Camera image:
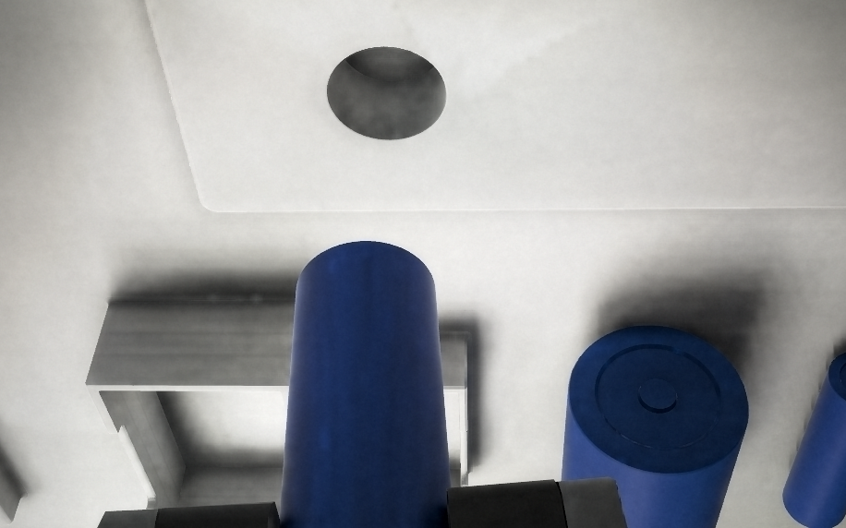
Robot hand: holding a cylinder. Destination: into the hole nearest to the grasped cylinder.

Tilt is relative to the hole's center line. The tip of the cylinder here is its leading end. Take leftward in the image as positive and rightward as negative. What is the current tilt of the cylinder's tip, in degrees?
3°

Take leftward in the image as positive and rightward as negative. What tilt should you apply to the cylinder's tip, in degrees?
-3°

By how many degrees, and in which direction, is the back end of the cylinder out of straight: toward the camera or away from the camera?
8°, toward the camera

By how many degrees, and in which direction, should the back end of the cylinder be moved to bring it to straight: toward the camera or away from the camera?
8°, away from the camera

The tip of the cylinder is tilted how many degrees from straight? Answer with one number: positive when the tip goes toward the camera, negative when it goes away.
-8°

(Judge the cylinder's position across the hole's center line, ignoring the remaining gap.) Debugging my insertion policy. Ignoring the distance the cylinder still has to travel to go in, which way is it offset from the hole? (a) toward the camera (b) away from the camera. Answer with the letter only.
a
